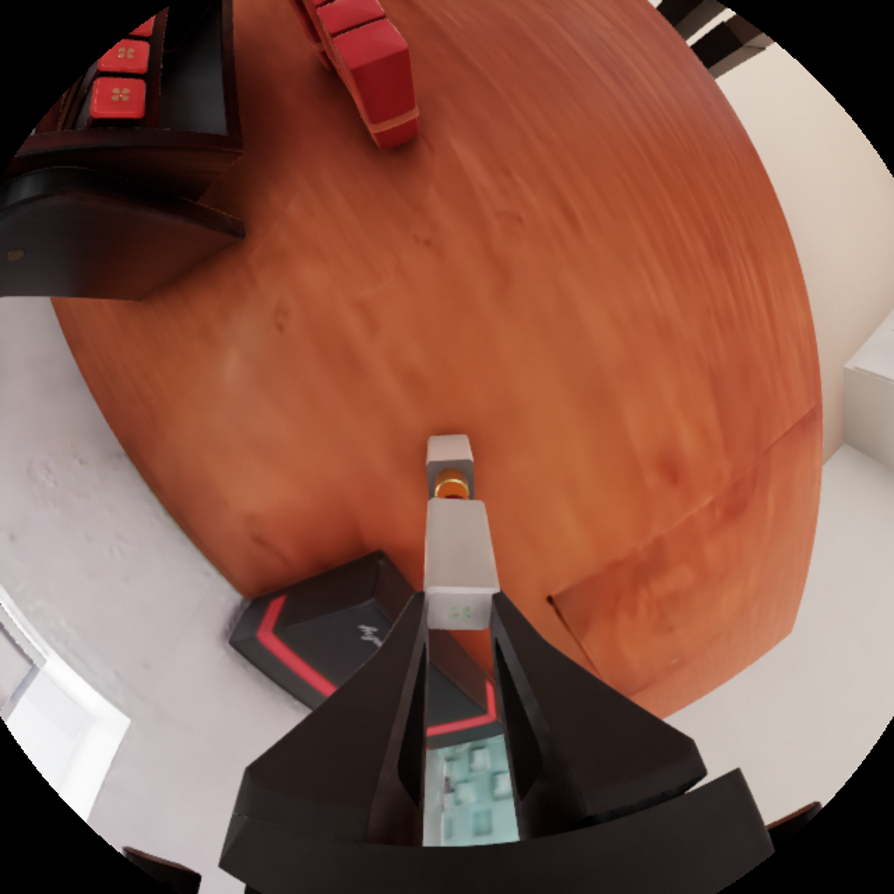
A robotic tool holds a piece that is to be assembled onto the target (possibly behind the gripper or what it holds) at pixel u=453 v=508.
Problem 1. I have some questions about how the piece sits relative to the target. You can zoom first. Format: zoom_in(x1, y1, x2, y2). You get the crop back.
zoom_in(370, 410, 550, 590)
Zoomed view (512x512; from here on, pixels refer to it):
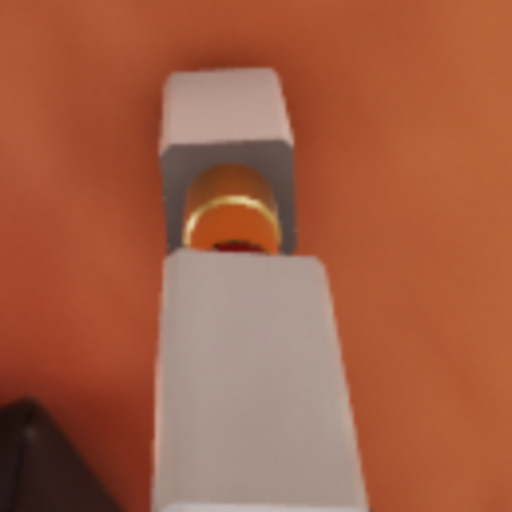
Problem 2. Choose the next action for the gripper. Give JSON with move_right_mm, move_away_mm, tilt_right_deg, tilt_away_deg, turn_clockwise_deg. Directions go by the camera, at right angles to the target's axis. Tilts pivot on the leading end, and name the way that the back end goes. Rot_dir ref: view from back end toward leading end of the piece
{"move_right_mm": 0.0, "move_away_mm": -2.4, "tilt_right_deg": 0, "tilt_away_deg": -6, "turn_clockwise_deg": 0}
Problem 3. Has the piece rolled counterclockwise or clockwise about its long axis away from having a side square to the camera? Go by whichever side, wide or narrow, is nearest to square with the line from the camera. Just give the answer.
Clockwise
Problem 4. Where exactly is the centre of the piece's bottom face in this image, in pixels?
(238, 316)
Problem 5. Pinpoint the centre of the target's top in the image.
(235, 281)
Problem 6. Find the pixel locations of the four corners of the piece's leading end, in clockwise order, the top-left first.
(165, 248), (327, 257), (304, 376), (156, 369)
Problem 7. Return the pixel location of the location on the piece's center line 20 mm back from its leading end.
(245, 420)
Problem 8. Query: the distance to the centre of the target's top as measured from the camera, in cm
14.4 cm
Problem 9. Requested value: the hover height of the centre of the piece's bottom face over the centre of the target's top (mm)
5.4 mm
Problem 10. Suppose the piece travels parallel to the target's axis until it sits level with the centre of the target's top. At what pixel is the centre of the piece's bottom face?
(237, 295)
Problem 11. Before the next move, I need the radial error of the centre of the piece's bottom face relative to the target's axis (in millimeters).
2.4 mm
